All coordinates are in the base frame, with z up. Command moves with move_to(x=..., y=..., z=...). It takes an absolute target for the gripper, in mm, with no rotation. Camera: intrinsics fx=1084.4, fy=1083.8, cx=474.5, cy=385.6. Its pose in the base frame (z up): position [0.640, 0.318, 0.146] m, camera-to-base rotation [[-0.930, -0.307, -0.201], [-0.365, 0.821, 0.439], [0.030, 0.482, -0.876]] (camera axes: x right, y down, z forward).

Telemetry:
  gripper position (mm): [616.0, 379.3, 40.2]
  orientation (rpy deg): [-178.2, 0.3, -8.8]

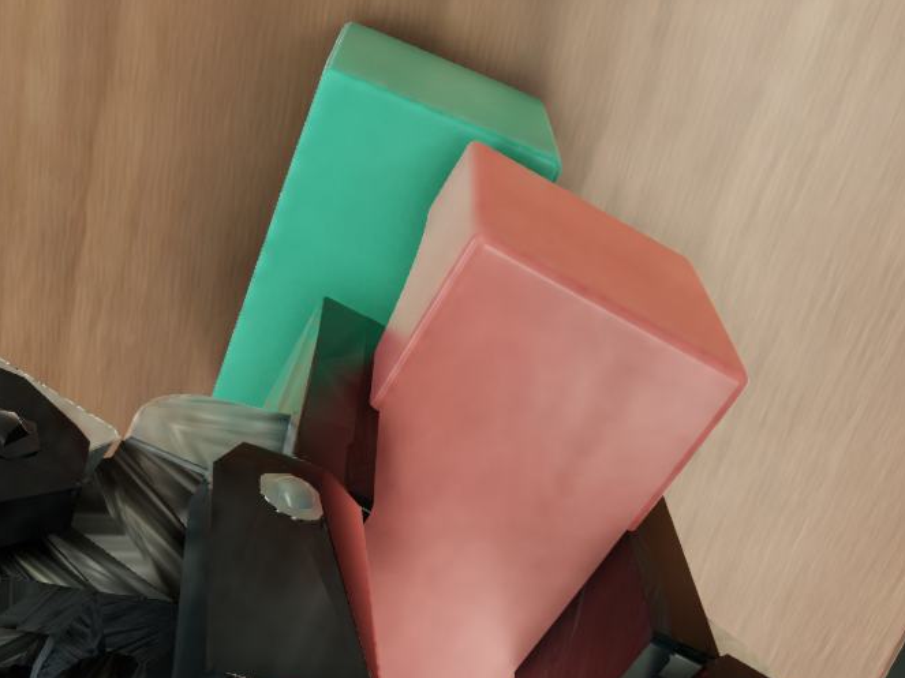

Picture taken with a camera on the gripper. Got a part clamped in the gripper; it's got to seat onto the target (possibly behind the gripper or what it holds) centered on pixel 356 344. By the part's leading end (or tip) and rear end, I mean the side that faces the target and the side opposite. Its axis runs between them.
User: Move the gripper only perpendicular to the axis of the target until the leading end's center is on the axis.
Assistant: move_to(x=629.1, y=377.2, z=40.2)
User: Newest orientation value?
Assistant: [-178.2, 0.3, -8.8]
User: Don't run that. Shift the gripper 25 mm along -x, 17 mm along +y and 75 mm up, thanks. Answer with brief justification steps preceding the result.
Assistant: Now at [616.0, 379.3, 40.2]
Move by [-25.0, 17.0, 75.0]
x: 616.0 - 25.0 = 591.0
y: 379.3 + 17.0 = 396.3
z: 40.2 + 75.0 = 115.2
Final answer: move_to(x=591.0, y=396.3, z=115.2)
